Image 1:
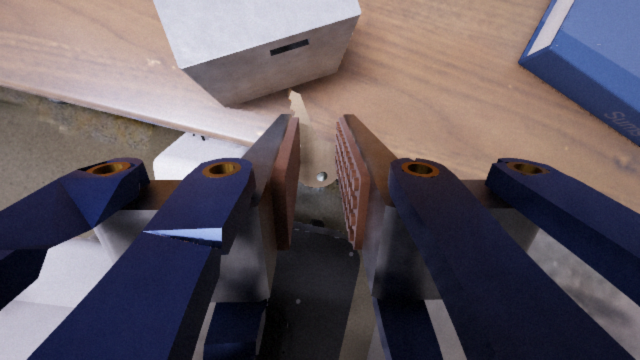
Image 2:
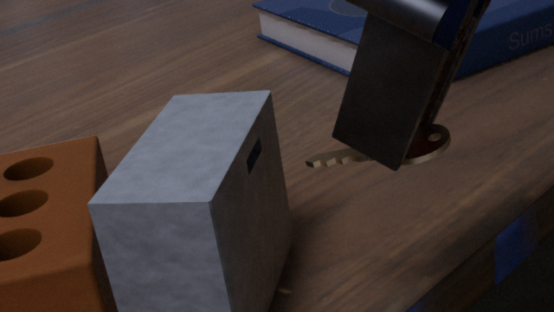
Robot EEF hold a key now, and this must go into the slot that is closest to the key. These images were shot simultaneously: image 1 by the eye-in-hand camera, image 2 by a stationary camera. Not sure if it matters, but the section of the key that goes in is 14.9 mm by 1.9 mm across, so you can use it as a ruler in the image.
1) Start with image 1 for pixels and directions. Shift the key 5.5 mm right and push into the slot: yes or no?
No. Tilt the key's tail end 10 deg away from the camera, pivoting on its leading end. Then make that move, and push it straight in.
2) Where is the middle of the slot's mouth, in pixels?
[290, 47]
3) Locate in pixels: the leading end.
[292, 91]
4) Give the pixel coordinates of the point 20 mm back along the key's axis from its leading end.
[306, 132]
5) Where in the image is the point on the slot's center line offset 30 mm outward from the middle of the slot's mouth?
[312, 112]
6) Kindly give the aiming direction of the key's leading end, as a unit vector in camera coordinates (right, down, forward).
[-0.32, -0.94, 0.09]
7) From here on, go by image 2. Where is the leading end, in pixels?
[306, 162]
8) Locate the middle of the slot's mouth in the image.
[254, 155]
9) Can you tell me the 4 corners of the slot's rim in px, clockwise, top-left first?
[259, 135], [261, 149], [248, 176], [246, 161]
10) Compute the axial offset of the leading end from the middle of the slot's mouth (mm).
18.2 mm
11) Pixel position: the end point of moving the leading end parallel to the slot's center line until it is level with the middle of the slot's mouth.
[250, 164]
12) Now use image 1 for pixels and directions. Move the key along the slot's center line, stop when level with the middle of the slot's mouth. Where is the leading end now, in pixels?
[278, 51]
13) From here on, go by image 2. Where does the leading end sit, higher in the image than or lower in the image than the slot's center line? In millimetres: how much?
Lower, 3.0 mm
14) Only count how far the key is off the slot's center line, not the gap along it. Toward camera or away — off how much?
4.6 mm toward the camera.
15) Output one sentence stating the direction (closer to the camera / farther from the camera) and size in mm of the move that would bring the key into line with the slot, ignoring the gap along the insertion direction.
Move it 4.6 mm farther from the camera.
